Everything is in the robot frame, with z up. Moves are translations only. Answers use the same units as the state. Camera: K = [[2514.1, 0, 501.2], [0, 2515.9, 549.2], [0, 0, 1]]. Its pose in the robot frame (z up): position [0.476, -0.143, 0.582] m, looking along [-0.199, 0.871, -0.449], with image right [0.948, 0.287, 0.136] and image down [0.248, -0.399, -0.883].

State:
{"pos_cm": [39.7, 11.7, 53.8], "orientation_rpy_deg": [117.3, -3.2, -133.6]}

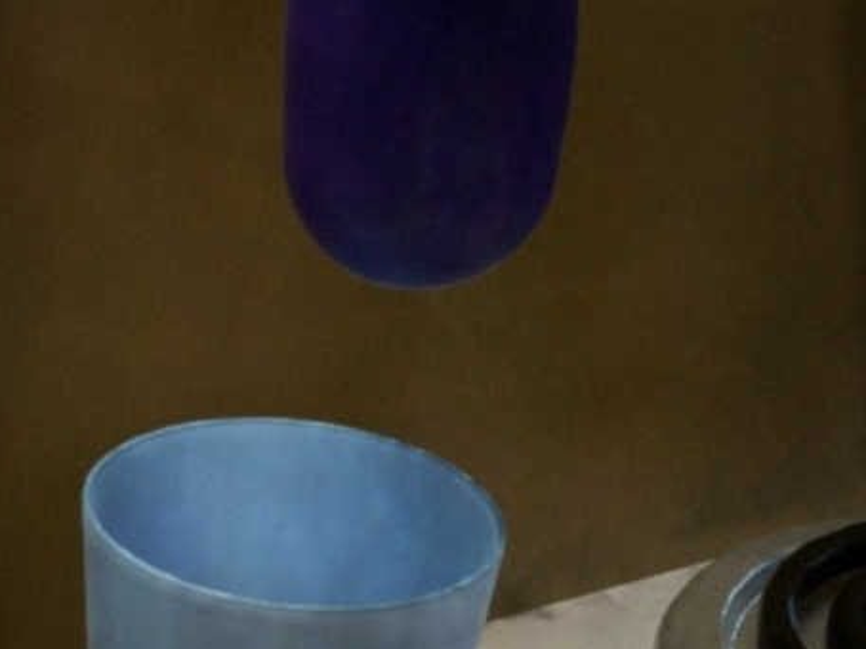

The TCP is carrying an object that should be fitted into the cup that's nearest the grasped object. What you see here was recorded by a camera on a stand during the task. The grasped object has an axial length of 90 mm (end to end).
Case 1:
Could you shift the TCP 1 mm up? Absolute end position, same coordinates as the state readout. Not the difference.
[39.7, 11.7, 53.9]
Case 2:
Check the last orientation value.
[117.3, -3.2, -133.6]
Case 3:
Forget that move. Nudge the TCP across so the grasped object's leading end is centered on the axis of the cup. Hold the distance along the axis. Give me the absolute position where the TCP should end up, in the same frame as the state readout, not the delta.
[39.0, 10.7, 53.8]
